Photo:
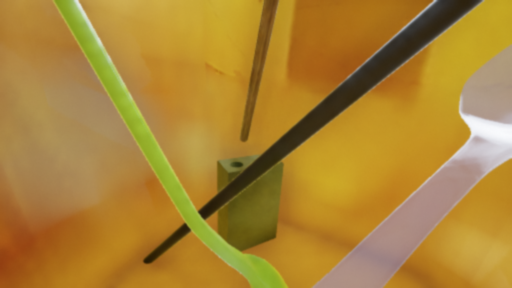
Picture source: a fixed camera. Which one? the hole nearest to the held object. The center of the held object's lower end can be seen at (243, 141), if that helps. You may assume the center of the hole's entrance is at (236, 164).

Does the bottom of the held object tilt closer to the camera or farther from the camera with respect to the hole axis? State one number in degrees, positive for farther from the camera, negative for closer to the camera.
10

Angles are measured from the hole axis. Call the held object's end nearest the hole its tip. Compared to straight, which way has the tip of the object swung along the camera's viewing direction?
Away from the camera

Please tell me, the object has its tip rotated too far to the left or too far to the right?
Too far to the left.
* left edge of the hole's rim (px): (229, 164)
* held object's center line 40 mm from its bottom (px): (265, 29)
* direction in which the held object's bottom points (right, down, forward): [-0.21, 0.87, 0.45]
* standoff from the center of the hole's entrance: 9.4 mm
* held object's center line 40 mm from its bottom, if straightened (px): (247, 29)
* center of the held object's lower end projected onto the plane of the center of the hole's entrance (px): (242, 162)
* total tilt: 13 degrees
